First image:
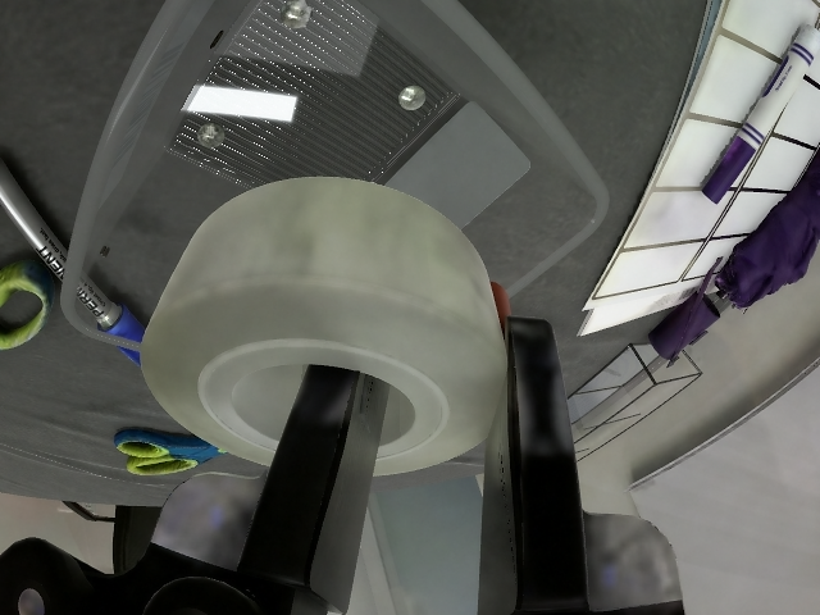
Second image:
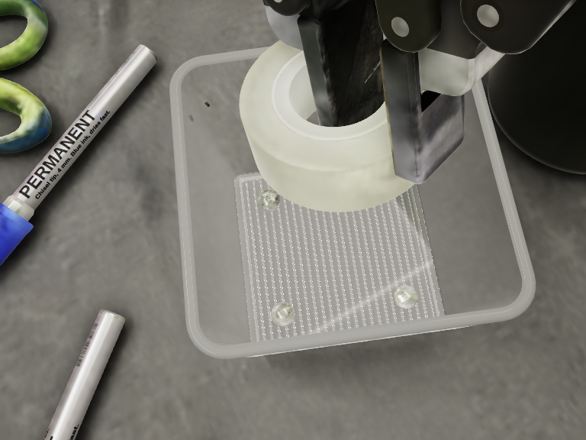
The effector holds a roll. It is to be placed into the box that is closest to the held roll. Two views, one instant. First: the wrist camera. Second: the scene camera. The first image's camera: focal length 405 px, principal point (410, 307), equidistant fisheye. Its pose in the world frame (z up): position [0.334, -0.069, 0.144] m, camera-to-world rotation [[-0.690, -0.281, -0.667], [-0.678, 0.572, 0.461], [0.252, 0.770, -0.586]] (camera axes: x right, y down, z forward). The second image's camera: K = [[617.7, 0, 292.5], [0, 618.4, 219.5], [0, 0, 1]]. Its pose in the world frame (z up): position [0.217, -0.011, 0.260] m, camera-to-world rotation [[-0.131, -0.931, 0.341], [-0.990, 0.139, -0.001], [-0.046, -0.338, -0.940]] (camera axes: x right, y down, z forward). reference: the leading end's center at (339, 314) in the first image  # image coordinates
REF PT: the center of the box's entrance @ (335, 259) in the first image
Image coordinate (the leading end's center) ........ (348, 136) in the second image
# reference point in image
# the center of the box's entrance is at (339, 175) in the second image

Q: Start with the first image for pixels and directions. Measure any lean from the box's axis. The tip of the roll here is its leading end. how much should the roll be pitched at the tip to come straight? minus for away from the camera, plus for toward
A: +5.6°
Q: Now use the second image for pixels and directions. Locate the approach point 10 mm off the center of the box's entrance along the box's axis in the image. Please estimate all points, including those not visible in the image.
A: (340, 161)
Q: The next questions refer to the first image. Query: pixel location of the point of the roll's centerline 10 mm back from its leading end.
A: (334, 363)
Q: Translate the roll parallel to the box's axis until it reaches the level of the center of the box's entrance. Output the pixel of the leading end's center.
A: (327, 244)
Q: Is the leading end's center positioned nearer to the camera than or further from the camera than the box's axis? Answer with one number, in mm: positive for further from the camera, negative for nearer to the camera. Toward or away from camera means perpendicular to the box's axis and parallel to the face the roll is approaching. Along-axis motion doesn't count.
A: -4.7
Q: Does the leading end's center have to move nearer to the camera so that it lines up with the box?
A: no
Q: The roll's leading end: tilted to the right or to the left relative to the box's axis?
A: right
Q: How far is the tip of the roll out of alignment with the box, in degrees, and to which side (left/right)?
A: 13.1 degrees, right
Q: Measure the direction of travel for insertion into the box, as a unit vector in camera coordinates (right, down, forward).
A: [-0.25, -0.77, 0.59]
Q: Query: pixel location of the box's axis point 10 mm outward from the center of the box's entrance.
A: (342, 296)
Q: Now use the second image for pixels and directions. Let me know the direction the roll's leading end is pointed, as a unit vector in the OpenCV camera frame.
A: [0.16, 0.53, 0.83]
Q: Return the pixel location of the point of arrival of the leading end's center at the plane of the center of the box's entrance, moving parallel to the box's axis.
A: (346, 162)
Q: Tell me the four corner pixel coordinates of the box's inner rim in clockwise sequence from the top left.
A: (177, 66), (457, 27), (531, 304), (199, 350)
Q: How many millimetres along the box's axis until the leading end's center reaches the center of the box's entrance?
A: 17.5 mm
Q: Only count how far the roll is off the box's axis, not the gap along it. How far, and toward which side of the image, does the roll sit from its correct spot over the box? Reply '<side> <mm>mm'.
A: right 1.7mm
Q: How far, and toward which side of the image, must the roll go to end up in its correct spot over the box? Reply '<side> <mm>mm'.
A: left 1.7mm
